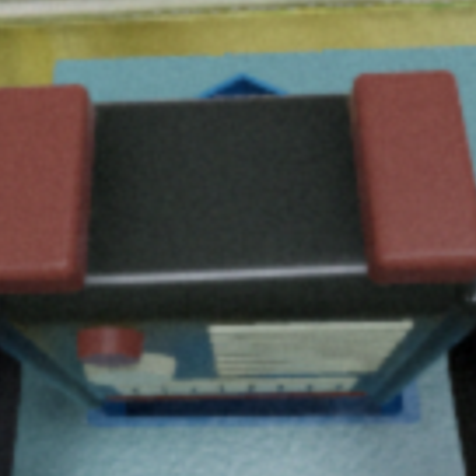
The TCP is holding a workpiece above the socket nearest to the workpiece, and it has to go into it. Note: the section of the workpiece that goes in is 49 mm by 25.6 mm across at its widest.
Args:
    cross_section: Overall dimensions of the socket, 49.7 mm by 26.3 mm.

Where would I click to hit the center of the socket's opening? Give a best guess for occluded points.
(249, 336)

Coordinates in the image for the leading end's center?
(234, 328)

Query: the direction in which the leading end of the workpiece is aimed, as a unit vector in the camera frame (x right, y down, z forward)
[0.06, 0.46, 0.89]

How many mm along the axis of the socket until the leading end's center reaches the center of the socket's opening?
Can't tell exactly from nearly end-on: about 0 to 8 mm. A look from the side would settle it.

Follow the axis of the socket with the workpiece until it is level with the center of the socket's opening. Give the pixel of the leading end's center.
(234, 335)

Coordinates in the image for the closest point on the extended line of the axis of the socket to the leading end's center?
(249, 329)

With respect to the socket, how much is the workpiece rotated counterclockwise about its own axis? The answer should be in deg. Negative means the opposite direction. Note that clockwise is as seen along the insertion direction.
1

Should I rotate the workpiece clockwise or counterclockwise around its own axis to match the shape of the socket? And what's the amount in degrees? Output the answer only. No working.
Clockwise, 1 deg

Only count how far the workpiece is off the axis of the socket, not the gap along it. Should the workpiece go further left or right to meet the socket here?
right
